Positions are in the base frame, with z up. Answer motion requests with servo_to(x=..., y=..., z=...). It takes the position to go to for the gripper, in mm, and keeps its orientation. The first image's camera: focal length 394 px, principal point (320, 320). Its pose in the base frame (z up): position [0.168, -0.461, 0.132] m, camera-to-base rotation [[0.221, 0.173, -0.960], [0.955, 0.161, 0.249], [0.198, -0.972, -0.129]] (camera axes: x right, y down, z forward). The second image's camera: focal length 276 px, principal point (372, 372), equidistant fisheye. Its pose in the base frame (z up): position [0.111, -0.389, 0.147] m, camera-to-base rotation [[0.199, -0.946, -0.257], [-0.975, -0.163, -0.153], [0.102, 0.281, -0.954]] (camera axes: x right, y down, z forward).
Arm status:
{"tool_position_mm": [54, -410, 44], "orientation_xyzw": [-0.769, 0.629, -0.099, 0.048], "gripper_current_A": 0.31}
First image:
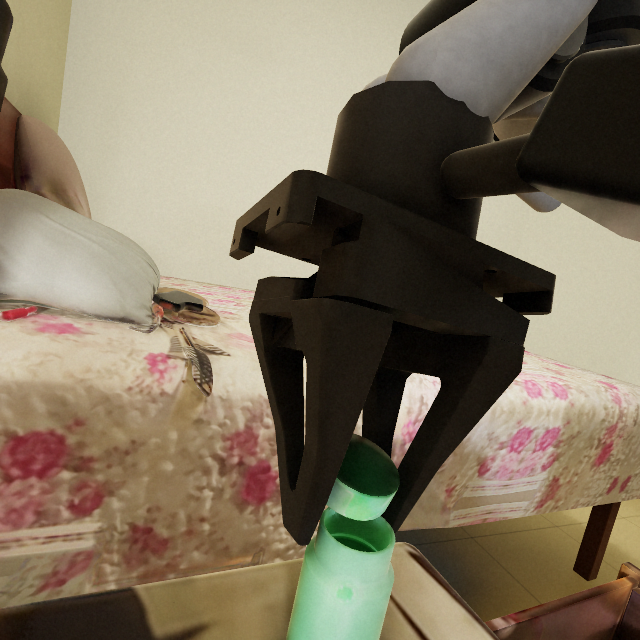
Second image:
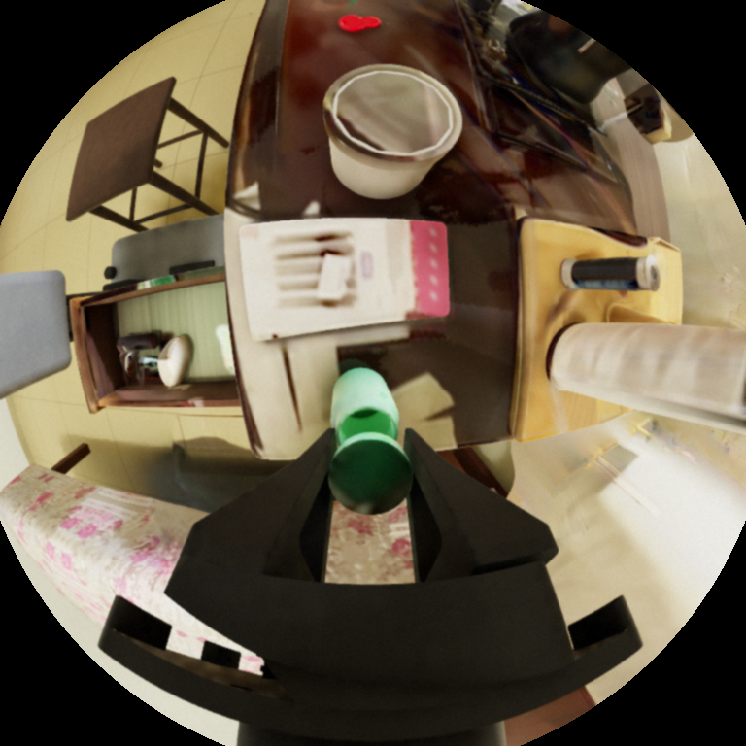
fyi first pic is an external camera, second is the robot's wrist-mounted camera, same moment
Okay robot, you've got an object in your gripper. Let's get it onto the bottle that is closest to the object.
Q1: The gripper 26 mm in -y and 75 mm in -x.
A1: servo_to(x=-21, y=-436, z=44)

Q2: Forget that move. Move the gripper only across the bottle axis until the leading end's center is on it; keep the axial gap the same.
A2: servo_to(x=64, y=-408, z=44)
